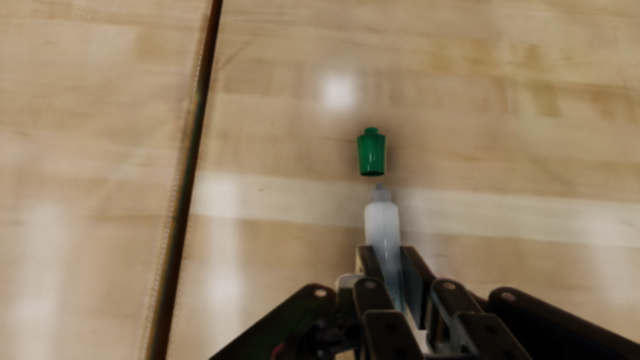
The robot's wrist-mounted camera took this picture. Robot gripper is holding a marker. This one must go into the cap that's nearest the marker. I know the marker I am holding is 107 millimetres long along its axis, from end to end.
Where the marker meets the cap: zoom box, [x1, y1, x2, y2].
[310, 150, 420, 260]
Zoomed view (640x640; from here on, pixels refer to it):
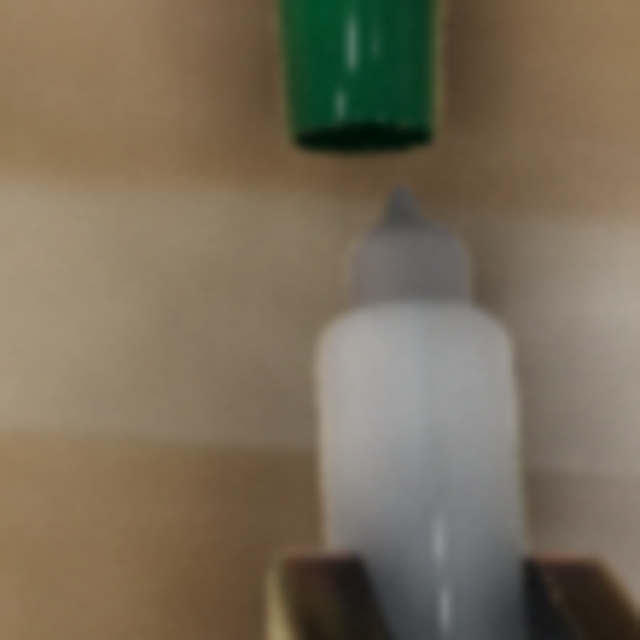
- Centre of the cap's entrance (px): [361, 139]
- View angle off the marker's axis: 64 degrees
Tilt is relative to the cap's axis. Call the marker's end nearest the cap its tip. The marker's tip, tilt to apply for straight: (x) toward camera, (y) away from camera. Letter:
x
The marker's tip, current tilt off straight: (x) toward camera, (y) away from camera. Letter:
y
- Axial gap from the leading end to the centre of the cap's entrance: 5.8 mm
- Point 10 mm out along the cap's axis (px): [363, 237]
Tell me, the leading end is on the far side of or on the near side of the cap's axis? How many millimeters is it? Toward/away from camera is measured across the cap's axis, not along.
Can't tell exactly from this view: probably between 9.0 mm to the near side and 3.0 mm to the far side. A closer look or another angle would help.
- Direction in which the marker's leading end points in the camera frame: [0.02, -0.89, 0.45]
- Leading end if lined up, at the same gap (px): [362, 196]
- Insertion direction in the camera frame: [0.01, -0.98, 0.21]
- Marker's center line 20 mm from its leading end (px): [414, 380]
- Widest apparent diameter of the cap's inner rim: 138 px
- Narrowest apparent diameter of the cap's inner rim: 31 px
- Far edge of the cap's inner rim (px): [362, 154]
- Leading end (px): [401, 185]
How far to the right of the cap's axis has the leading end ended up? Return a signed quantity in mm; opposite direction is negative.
3.7
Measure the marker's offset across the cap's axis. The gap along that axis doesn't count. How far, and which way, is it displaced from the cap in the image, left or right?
3.7 mm right
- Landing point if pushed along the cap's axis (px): [399, 127]
